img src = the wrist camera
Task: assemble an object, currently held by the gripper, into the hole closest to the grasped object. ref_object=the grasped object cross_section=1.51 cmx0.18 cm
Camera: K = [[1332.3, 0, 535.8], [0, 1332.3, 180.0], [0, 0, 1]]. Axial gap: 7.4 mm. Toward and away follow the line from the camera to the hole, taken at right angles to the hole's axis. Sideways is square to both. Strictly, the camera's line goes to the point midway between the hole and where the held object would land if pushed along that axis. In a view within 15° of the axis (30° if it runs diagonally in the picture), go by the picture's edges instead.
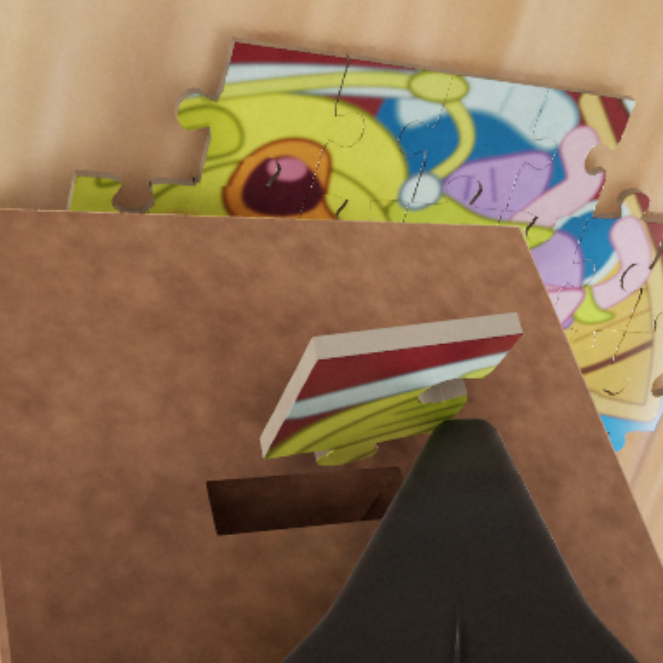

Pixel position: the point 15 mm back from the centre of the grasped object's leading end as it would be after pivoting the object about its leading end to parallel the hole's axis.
(406, 350)
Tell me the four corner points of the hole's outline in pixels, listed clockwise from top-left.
(205, 481), (399, 466), (414, 515), (216, 535)
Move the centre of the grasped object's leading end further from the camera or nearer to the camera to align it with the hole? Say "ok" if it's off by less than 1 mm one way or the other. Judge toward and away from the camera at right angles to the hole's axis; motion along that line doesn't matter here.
ok
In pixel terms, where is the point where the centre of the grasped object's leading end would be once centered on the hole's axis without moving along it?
(342, 453)
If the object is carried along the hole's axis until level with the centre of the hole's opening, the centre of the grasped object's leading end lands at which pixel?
(310, 499)
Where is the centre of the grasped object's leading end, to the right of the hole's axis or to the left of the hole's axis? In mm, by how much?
0 mm
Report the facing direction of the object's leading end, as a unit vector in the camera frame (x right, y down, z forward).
[-0.34, 0.49, 0.80]
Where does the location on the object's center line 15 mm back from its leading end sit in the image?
(384, 389)
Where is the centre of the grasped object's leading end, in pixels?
(339, 454)
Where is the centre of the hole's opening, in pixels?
(313, 499)
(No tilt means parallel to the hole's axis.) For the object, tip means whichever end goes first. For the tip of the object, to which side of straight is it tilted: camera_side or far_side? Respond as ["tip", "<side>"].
["tip", "far_side"]
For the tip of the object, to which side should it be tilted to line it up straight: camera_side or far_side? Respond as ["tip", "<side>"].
["tip", "camera_side"]
